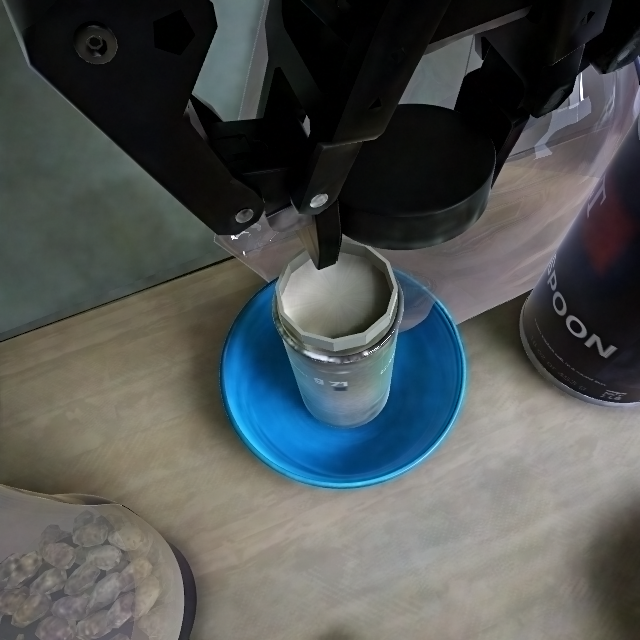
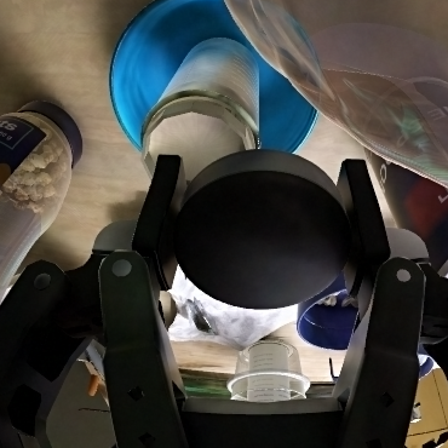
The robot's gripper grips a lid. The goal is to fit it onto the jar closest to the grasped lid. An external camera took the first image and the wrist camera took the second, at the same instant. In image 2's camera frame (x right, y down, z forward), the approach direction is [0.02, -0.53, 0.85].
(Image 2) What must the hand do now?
Tilt the lid's rear end 7 deg away from the camera, pivoting on its leading end. Move the lid 25 mm left and 4 mm away from the camera. Then push it straight on.
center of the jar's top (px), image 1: (335, 286)
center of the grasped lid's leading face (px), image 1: (403, 188)
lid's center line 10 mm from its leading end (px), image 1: (403, 161)
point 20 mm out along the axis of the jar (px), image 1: (332, 254)
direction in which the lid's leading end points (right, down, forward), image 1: [0.13, 0.56, 0.82]
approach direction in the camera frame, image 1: [0.08, 0.47, 0.88]
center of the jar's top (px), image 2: (195, 160)
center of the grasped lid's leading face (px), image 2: (262, 224)
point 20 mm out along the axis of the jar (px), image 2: (187, 192)
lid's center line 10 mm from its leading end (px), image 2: (262, 245)
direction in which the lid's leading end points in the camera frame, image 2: [0.01, -0.43, 0.91]
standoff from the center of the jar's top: 36 mm
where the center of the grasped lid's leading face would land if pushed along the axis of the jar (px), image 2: (261, 161)
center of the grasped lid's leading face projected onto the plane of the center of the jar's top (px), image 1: (396, 257)
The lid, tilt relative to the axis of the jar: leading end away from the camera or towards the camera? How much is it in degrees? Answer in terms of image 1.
towards, 6 deg
